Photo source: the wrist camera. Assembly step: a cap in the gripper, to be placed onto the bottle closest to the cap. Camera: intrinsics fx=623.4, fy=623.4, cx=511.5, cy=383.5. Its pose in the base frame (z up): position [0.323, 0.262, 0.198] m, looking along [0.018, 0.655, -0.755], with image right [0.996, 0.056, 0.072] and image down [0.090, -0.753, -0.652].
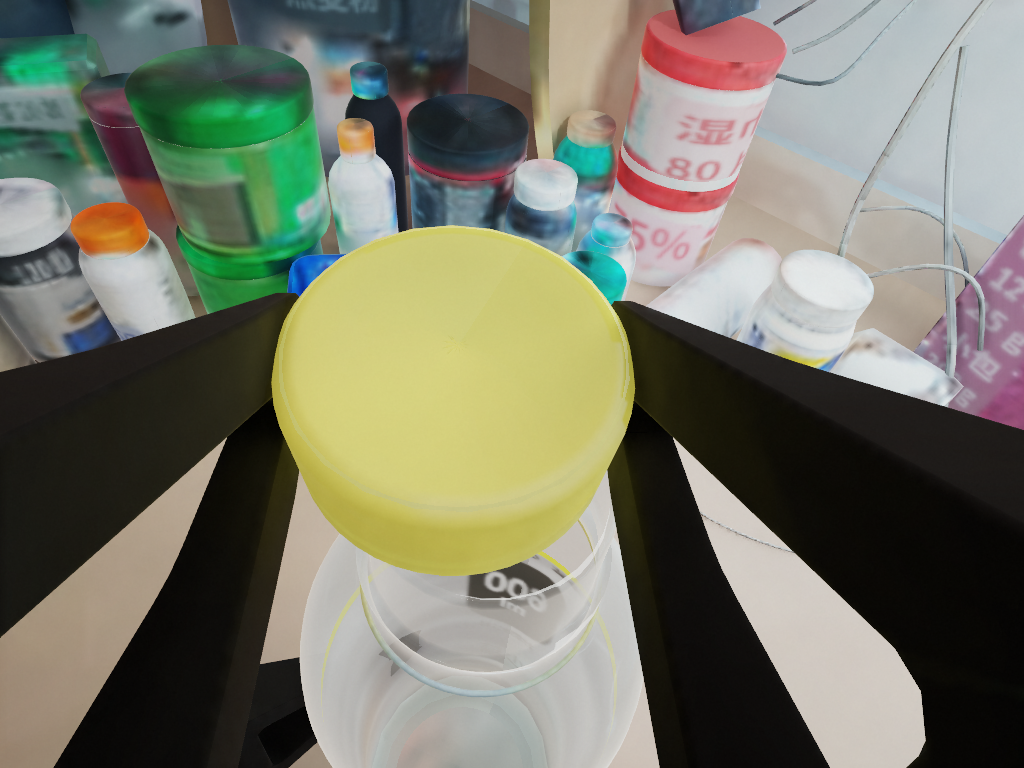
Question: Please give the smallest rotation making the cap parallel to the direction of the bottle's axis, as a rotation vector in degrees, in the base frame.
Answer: [-7, -1, 0]
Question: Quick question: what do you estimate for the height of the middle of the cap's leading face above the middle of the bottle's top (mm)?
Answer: 7.4 mm
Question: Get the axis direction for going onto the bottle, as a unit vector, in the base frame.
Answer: [0.00, 0.00, -1.00]
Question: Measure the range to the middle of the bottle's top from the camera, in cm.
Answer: 9.0 cm
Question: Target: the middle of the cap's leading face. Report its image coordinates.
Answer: [456, 425]
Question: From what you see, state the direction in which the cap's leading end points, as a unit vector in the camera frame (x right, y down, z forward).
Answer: [-0.09, 0.55, 0.83]
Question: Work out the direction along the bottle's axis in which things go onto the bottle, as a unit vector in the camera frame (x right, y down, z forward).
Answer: [-0.07, 0.65, 0.76]
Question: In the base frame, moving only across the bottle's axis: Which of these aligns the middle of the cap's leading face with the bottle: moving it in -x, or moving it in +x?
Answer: +x
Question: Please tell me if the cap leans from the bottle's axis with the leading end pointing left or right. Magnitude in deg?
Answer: Left, 1 degree
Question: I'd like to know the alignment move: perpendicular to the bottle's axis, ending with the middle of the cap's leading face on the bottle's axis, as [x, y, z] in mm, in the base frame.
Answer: [5.5, -3.7, 0.0]
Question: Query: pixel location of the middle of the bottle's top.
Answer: [491, 480]
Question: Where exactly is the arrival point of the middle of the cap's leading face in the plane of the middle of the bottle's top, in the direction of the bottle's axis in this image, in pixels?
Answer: [456, 455]
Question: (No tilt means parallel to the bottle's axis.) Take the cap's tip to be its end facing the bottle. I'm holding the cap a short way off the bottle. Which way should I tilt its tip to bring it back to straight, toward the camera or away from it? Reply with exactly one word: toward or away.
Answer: toward
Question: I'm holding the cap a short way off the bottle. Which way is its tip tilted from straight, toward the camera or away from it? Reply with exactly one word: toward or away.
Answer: away
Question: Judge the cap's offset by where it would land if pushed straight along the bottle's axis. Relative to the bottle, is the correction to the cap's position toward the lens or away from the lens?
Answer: Toward the lens
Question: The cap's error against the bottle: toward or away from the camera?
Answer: Away
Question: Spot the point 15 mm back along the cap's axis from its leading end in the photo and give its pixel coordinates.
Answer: [458, 362]
